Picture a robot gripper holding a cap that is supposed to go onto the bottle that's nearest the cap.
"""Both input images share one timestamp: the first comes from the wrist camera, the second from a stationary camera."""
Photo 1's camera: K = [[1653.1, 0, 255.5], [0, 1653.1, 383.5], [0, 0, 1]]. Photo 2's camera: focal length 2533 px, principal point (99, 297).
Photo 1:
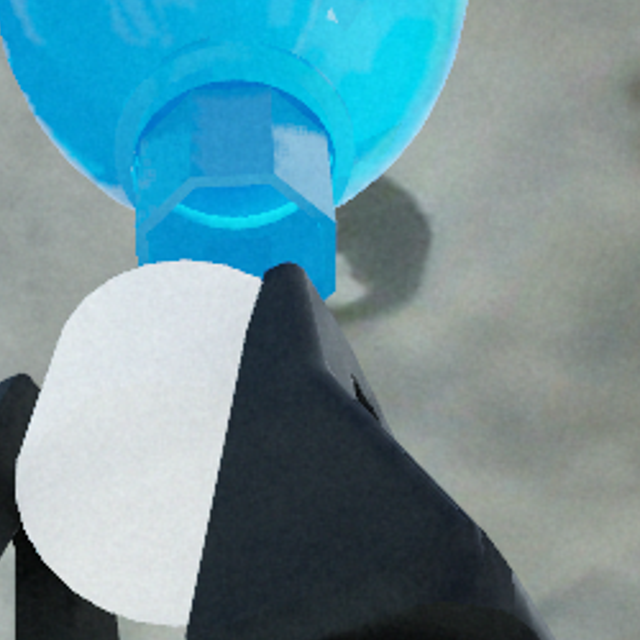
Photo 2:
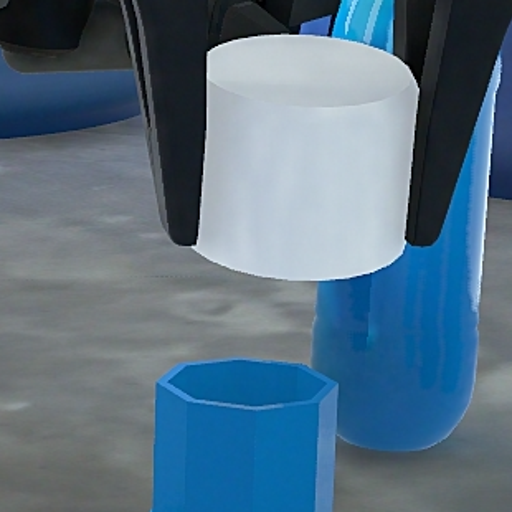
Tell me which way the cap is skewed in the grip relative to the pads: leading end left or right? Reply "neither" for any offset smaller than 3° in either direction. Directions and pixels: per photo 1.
neither
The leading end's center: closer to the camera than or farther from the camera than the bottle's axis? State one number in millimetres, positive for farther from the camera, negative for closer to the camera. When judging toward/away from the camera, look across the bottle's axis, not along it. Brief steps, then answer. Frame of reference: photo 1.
Photo 1: leading end at (191, 387), bottle at (236, 260)
Photo 2: leading end at (293, 234), bottle at (247, 382)
Let g be the gap along the axis, d the offset away from photo 1's camera, and s the offset to the right in photo 1
s ≈ -5.3 mm
In photo 1 it looks 13.7 mm out along the axis: 0.56 g + 0.83 d + 0.02 s = 13.7
In photo 2 it looks 20.7 mm out along the axis: 0.96 g + 0.27 d + 0.1 s = 20.7
Solving: g = 21.5 mm, d = 2.1 mm
=> 2.1
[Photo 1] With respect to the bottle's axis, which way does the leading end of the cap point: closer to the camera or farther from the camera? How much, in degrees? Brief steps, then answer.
If it were straight, the cap would be seen about 39° from end-on
It's seen about 30° from end-on
Its back end leans 39 - 30 = 9° closer to the camera, so its leading end points farther from the camera
=> Farther, 9°
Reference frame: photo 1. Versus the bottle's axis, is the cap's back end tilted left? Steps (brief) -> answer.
Leading end at (191, 387)
20 mm back along its center line: (172, 486)
If it were straight, that would be at (189, 511)
The difference has a component of 16.0 px left
At about 10.03 px/mm, that's 16.0 / 10.03 = 1.6 mm
Its back end leans asin(1.6 / 20) = 5° that way, so its leading end points right
=> Yes
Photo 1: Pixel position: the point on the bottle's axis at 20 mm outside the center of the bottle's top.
(238, 363)
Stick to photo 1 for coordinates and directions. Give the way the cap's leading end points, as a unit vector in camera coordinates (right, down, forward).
[0.06, -0.49, 0.87]
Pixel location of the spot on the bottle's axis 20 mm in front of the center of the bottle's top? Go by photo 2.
(252, 243)
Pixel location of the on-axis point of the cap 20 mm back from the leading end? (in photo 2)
(303, 97)
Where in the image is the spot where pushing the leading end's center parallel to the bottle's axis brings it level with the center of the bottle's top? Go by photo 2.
(287, 383)
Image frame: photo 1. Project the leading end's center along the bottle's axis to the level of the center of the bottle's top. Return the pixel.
(192, 275)
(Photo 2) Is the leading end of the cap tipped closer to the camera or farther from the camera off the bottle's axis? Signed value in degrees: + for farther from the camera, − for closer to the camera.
10
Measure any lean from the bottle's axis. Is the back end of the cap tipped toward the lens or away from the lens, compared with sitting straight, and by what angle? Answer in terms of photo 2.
Toward the lens, 10°
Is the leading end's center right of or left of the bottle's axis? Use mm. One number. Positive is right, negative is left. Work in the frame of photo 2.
5.7
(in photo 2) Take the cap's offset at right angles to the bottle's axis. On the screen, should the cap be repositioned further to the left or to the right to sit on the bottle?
It should be repositioned further to the left.
